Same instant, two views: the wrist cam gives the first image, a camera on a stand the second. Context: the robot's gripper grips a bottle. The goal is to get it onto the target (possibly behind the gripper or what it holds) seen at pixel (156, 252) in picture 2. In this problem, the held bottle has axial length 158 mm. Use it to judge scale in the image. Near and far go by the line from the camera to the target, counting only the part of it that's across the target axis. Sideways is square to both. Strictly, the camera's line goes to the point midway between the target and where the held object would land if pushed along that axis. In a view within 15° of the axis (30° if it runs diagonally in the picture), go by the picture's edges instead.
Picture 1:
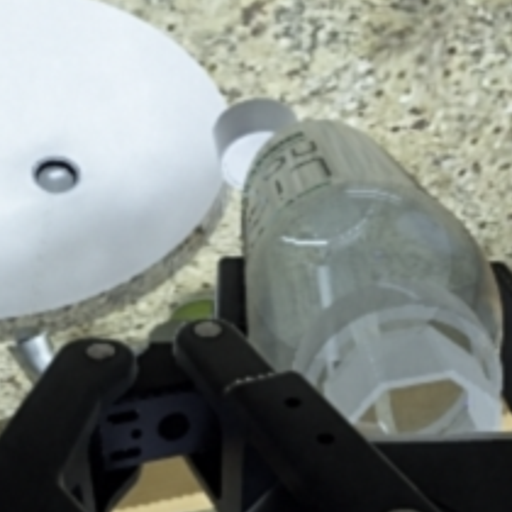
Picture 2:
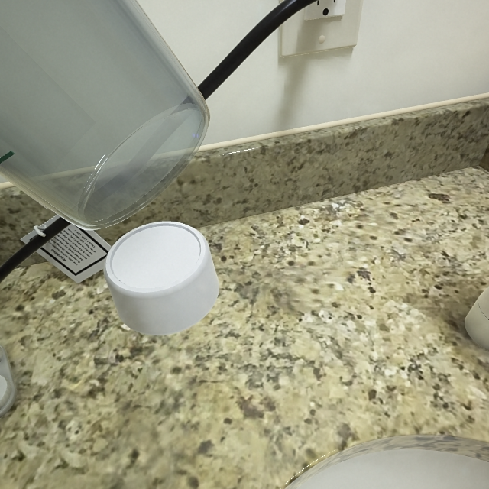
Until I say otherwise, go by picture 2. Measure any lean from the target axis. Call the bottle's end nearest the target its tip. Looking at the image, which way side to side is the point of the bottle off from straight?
Right
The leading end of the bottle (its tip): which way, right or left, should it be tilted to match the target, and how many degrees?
Left, 27.7°
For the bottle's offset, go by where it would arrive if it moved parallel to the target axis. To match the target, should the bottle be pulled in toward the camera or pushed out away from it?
Pulled in
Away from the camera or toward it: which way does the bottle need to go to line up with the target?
toward
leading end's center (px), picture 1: [318, 190]
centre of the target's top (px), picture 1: [262, 163]
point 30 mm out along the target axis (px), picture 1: [272, 217]
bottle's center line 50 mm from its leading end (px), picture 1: [336, 234]
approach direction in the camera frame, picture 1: [-0.10, -0.81, 0.57]
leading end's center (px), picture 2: [142, 164]
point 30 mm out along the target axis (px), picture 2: [130, 173]
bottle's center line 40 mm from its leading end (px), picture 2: [29, 48]
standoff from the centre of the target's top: 21.5 mm
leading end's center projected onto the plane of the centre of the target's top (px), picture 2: [157, 216]
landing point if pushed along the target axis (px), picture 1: [308, 153]
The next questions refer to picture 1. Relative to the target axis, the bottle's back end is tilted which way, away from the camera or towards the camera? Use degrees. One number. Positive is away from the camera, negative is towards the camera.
-28.7
